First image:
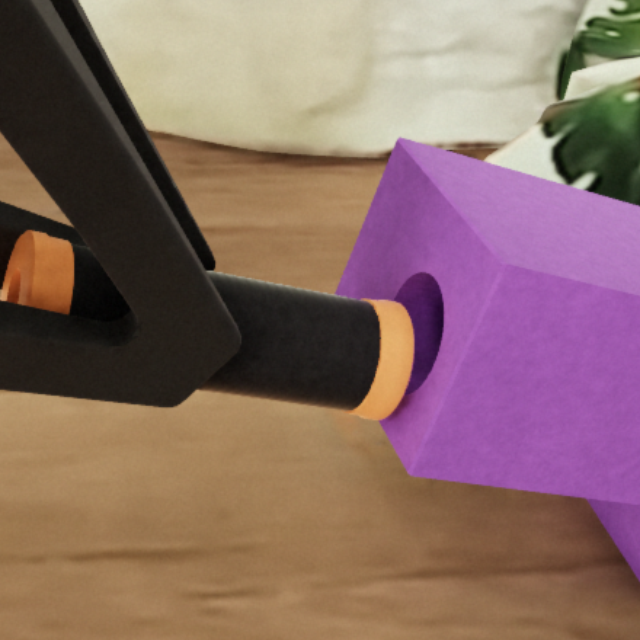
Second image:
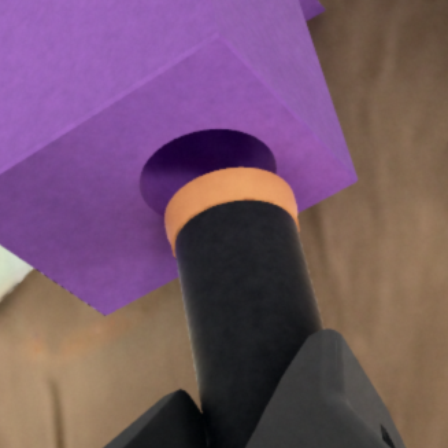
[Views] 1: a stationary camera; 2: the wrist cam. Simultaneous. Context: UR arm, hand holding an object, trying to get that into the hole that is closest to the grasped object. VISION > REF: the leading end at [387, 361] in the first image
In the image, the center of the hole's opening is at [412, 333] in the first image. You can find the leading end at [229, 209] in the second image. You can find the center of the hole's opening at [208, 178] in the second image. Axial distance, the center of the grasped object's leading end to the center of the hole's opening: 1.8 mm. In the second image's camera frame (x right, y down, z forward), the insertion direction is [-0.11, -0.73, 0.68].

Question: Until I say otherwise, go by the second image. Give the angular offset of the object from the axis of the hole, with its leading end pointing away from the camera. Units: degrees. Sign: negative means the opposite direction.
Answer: -1
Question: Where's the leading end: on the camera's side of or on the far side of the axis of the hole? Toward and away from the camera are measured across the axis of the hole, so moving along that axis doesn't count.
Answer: far side
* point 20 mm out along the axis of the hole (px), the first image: [295, 310]
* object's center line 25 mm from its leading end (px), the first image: [237, 336]
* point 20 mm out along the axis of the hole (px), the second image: [231, 292]
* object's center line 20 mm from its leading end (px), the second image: [254, 325]
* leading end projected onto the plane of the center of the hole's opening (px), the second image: [227, 200]
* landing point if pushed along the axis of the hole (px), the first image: [397, 362]
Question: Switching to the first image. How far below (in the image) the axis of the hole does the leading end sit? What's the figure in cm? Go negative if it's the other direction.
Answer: 0.5
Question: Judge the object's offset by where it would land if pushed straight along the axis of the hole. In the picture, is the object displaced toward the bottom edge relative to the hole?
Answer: Yes
